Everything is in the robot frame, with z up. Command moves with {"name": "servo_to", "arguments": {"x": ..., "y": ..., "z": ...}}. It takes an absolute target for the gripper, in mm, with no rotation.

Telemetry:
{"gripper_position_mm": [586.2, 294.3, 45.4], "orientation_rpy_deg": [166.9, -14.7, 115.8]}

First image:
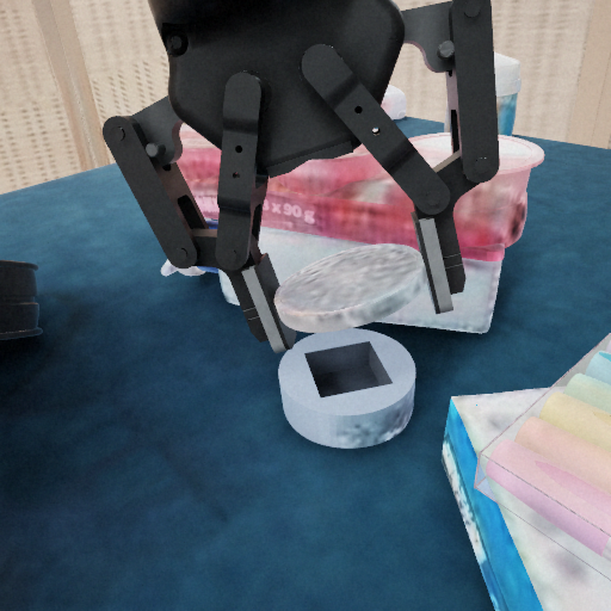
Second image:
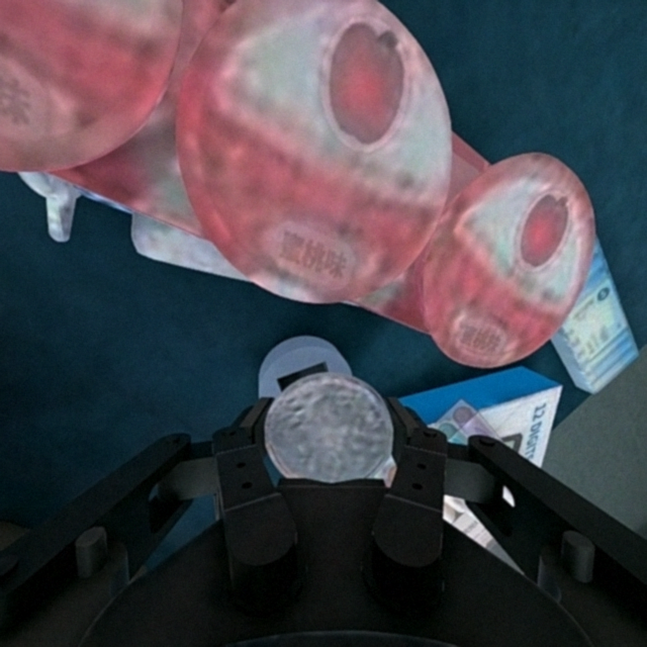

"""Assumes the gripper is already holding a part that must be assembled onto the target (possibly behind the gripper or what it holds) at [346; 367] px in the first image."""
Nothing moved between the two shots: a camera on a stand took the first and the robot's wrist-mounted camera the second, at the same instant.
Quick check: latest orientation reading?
[166.9, -14.7, 115.8]

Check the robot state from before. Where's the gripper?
[586.2, 294.3, 45.4]

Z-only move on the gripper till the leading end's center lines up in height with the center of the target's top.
{"name": "servo_to", "arguments": {"x": 586.2, "y": 294.3, "z": 8.0}}
